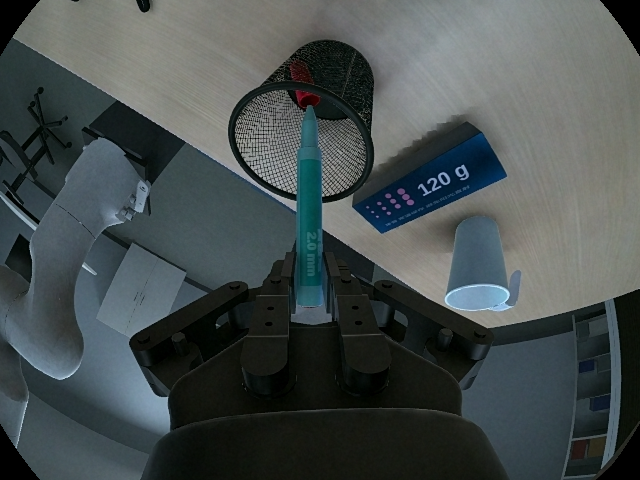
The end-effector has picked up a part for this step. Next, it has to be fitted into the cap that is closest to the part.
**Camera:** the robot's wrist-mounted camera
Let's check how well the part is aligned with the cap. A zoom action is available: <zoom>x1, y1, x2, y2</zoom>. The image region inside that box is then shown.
<zoom>250, 60, 350, 160</zoom>
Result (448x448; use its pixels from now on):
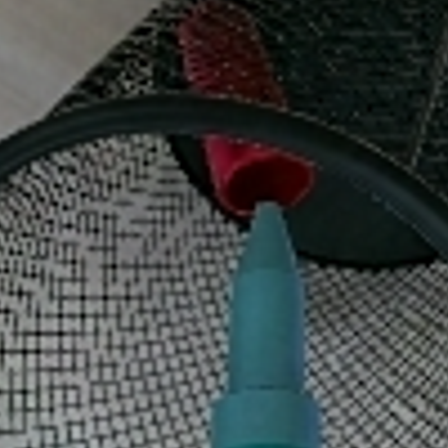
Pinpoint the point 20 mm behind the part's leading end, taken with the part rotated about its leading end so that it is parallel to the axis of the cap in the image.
[299, 303]
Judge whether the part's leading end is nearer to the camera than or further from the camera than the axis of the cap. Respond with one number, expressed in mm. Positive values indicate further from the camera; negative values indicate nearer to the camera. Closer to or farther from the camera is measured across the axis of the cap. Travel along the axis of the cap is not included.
-9.0
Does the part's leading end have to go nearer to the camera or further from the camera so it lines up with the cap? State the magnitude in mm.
9.0 mm further
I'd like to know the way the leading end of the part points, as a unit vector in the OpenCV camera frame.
[-0.01, -1.00, 0.03]
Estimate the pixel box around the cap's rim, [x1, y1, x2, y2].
[225, 158, 306, 211]
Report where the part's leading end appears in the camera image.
[268, 204]
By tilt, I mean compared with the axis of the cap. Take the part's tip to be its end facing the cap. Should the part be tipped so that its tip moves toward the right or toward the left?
Its tip should move toward the left.
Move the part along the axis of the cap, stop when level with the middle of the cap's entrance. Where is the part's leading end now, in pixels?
[252, 155]
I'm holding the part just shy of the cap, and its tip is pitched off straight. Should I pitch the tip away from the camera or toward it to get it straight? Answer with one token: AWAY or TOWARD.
AWAY
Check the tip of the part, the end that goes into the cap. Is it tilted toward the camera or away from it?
Toward the camera
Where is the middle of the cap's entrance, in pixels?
[266, 185]
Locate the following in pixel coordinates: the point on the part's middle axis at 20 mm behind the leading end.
[267, 315]
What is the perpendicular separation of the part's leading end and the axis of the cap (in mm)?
9.0
